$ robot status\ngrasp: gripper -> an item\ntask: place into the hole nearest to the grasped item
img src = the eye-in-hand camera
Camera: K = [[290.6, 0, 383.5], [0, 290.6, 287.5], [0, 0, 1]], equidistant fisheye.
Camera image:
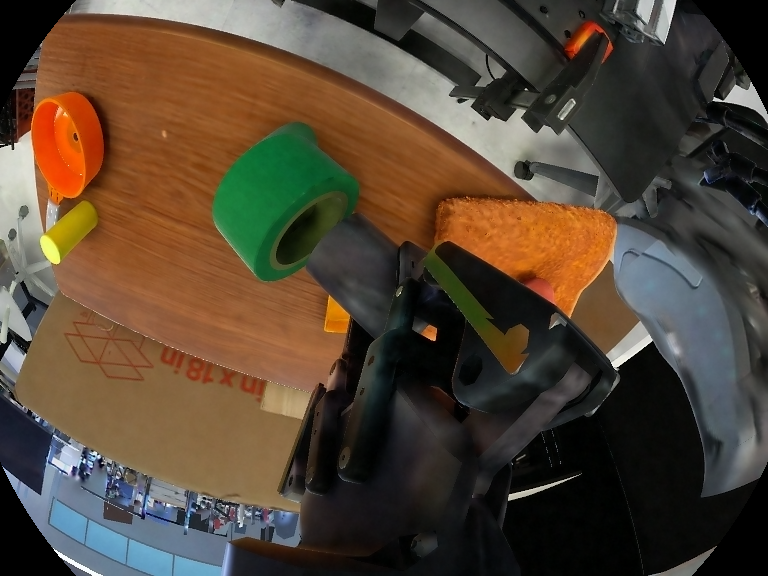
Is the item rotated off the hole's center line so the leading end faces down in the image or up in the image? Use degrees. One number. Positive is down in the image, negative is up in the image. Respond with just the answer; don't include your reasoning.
1

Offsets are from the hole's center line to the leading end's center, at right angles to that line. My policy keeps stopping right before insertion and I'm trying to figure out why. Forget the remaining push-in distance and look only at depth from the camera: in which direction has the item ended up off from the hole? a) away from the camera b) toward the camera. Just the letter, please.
a

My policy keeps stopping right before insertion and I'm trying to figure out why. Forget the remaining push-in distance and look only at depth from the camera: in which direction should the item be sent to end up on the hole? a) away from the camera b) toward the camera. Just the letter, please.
b

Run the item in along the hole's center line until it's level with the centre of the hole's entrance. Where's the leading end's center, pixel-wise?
(318, 227)

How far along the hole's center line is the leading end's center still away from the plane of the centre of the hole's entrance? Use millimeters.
13.9 mm

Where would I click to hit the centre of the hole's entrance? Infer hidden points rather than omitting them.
(310, 232)

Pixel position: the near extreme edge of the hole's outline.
(296, 219)

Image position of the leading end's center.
(335, 244)

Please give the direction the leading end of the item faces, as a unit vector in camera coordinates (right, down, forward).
[-0.73, -0.68, 0.08]

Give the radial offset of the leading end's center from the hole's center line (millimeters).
5.5
